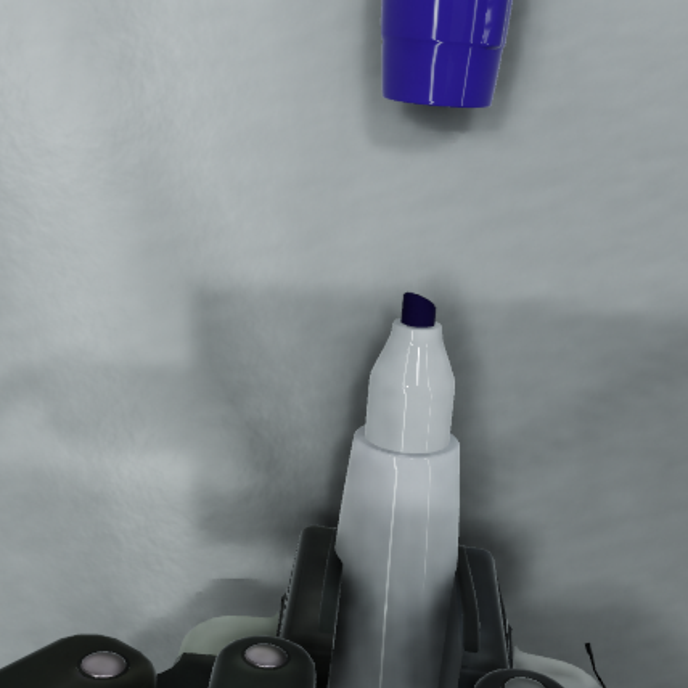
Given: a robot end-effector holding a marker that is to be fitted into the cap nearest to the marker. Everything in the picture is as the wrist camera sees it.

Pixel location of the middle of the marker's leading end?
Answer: (416, 291)
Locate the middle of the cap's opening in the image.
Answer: (436, 101)
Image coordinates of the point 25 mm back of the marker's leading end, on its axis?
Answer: (400, 461)
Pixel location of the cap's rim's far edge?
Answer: (436, 97)
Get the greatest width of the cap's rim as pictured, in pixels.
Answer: 94
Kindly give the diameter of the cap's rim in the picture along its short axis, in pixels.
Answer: 8
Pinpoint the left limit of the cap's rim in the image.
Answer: (389, 97)
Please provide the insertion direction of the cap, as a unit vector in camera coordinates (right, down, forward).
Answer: [0.08, -0.95, -0.29]
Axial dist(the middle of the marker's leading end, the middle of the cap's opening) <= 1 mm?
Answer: No
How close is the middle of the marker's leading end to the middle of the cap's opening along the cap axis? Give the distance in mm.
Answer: 25.6 mm
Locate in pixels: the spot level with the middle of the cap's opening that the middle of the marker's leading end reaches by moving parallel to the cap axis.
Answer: (435, 102)
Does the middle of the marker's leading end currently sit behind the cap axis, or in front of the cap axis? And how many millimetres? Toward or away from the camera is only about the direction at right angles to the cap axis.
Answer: Can't tell exactly from this view: probably between 9.0 mm in front and 2.0 mm behind. A closer look or another angle would help.
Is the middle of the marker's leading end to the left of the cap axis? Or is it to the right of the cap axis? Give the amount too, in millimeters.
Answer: 0.1 mm left
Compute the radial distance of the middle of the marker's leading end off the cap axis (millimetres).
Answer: 1.9
